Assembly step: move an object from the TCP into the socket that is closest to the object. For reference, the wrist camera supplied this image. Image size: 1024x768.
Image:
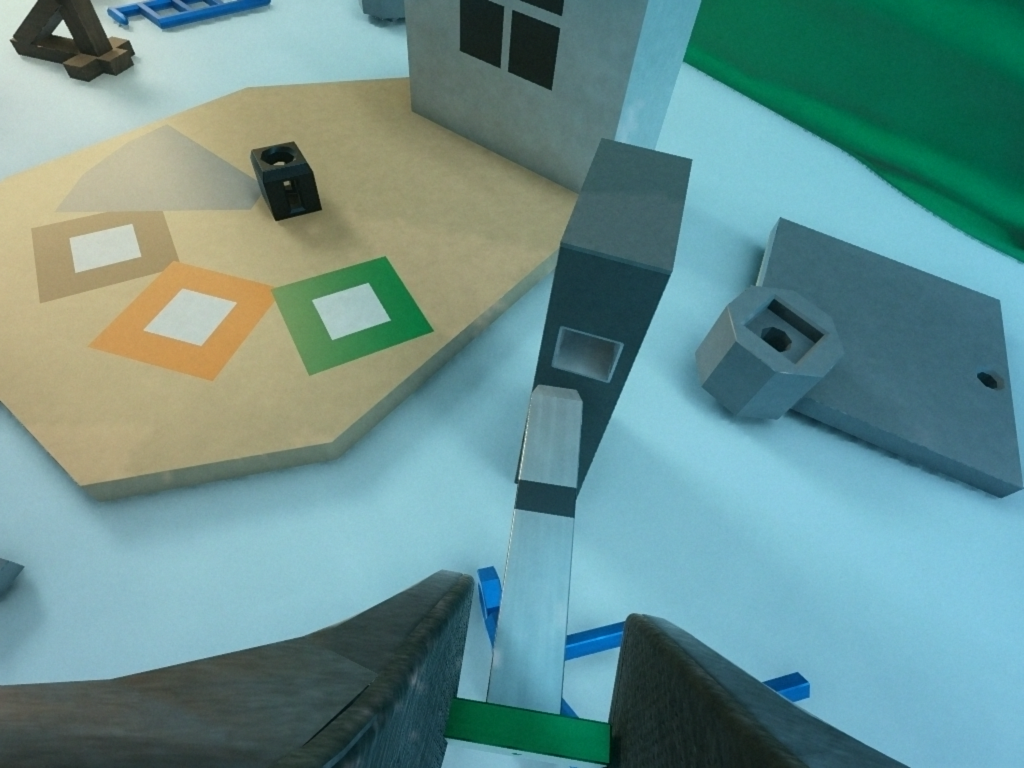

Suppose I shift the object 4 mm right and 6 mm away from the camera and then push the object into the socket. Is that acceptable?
No. That move goes the wrong way. Tilt the object's tail end 9° left, pivoting on its leading end. Move the object 4 mm right and 6 mm towards the camera. Then guide it straight in.
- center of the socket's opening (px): [585, 355]
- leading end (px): [555, 397]
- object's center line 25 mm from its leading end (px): [543, 501]
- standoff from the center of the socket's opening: 9 mm
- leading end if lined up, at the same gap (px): [576, 387]
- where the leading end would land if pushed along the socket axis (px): [565, 366]
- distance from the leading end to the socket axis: 7 mm
